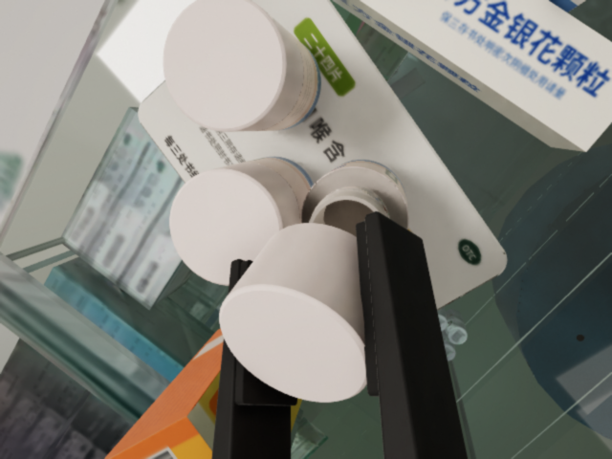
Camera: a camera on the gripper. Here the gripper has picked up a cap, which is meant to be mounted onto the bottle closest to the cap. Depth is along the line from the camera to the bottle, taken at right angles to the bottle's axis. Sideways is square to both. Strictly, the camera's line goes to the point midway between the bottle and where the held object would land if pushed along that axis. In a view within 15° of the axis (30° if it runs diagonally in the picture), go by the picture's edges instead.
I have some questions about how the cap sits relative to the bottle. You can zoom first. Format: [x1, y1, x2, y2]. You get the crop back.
[160, 150, 430, 420]
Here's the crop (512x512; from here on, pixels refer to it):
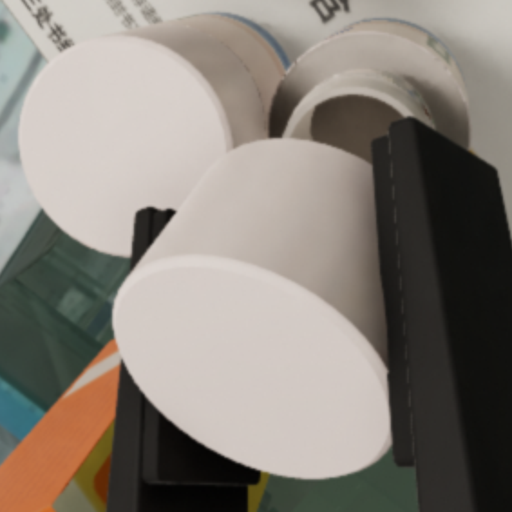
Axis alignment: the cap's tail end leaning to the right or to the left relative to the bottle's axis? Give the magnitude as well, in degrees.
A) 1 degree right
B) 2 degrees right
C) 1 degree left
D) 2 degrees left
D
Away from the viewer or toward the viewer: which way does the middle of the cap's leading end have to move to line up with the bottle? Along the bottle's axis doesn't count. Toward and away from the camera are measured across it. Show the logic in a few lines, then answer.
Leading end at (314, 248), bottle at (353, 162)
Gap along the axis ≈ 18.5 mm
Pushed straight on, it lands at (330, 212)
Its miss has a component of 54.8 px away from the viewer
Scale that way ≈ 5.56 px/mm
Offset = 54.8 / 5.56 = 9.9 mm
Final answer: toward
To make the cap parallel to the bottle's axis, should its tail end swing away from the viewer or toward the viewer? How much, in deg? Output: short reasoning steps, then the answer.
Leading end at (314, 248)
20 mm back along its center line: (264, 343)
If it were straight, that would be at (291, 299)
The difference has a component of 57.2 px away from the viewer
At about 6.85 px/mm, that's 57.2 / 6.85 = 8.4 mm
Its tail end leans asin(8.4 / 20) = 25° that way, so its leading end points toward the viewer
Final answer: 25 degrees toward
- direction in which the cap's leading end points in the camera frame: [0.37, -0.55, 0.75]
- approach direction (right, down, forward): [0.20, -0.22, 0.95]
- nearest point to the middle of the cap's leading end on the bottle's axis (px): (340, 191)
